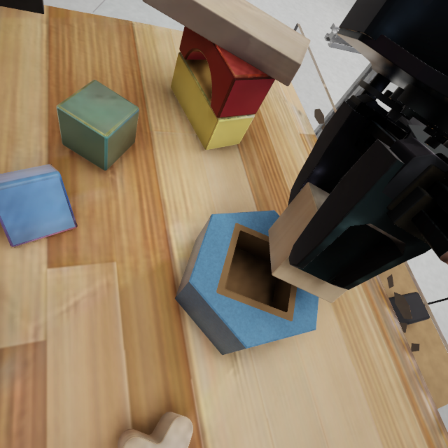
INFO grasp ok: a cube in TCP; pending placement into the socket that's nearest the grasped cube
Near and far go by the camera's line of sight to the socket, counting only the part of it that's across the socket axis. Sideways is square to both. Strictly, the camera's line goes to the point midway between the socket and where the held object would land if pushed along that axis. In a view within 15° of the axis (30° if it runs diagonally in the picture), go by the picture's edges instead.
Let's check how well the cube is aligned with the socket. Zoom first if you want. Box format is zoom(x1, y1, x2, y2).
zoom(190, 200, 360, 370)
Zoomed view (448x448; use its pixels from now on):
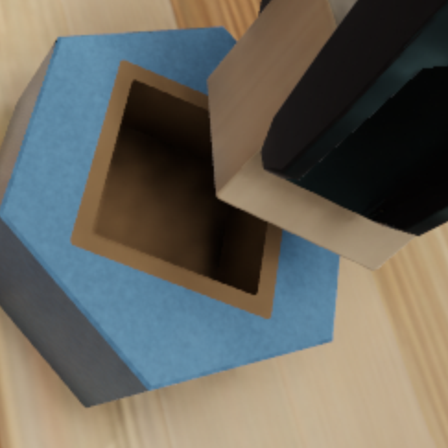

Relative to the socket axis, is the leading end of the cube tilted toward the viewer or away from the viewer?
toward

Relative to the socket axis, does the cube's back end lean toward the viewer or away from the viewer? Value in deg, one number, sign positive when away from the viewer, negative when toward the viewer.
22

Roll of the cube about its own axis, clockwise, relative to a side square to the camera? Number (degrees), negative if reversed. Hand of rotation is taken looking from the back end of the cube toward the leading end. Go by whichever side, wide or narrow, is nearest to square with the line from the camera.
-33

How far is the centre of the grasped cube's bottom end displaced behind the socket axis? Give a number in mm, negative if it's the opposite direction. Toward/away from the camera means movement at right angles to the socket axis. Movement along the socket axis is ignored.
5

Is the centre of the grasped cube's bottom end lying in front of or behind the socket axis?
behind

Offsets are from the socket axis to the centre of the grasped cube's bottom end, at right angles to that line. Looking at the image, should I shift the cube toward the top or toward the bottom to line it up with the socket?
Shift it toward the top of the image.

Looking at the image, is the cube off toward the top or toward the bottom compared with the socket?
It's off toward the bottom of the image.
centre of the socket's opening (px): (192, 183)
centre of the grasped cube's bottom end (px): (284, 170)
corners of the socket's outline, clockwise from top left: (132, 78), (279, 140), (257, 296), (91, 232)
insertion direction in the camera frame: [-0.33, 0.45, 0.83]
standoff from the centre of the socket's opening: 17 mm
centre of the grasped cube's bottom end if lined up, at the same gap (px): (237, 149)
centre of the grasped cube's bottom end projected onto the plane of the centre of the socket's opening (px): (235, 201)
